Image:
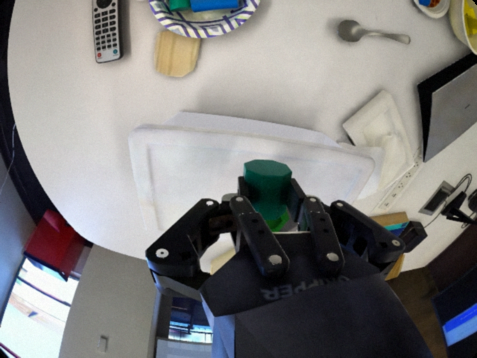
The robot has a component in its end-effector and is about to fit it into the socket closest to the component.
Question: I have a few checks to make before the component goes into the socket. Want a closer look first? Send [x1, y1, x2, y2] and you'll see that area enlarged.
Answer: [200, 140, 330, 270]
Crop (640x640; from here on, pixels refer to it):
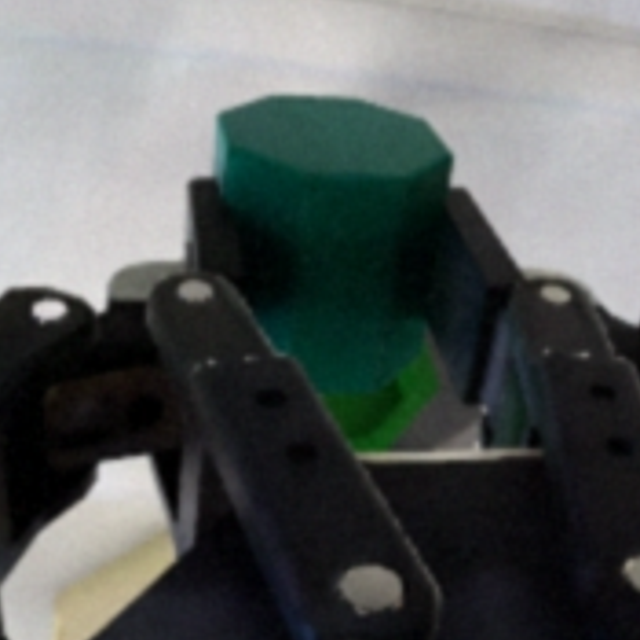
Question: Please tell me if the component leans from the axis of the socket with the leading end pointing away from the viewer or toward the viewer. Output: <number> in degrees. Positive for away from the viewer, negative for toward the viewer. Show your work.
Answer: If it were straight, the component would be seen about 43° from end-on
It's seen about 58° from end-on
Its back end leans 58 - 43 = 15° away from the viewer, so its leading end points toward the viewer
So: -15
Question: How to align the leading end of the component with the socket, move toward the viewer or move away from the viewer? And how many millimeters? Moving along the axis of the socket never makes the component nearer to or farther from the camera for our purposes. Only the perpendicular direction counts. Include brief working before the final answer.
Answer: Leading end at (310, 336), socket at (310, 359)
Gap along the axis ≈ 11.8 mm
Pushed straight in, it lands at (307, 378)
Its miss has a component of 19.5 px toward the viewer
Scale that way ≈ 3.92 px/mm
Offset = 19.5 / 3.92 = 5.0 mm
So: Away, 5.0 mm
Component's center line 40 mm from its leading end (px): (334, 130)
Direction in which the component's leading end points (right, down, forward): [-0.05, 0.91, 0.41]
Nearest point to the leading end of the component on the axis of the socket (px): (314, 317)
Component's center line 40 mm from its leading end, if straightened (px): (324, 161)
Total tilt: 15°
